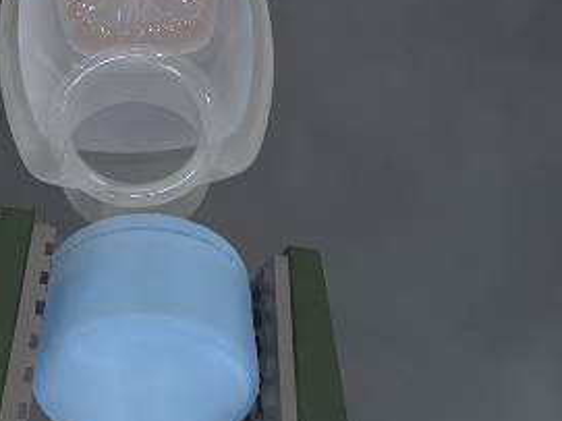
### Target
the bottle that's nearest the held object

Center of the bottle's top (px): (135, 130)
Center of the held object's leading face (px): (146, 286)
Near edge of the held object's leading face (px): (146, 211)
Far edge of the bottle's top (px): (136, 208)
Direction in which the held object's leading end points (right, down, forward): [0.03, -0.60, 0.80]
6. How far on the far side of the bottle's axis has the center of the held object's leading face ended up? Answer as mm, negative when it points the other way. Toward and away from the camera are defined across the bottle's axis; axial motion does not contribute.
+13
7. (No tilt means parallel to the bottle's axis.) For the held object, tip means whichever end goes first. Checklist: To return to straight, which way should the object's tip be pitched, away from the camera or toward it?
The tip should be pitched 12° away from the camera.
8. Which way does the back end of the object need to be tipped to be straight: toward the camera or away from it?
The back end needs to be tipped toward the camera.
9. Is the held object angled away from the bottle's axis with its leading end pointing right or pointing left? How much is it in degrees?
Right, 1°
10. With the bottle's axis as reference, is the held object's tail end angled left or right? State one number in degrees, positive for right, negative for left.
-1
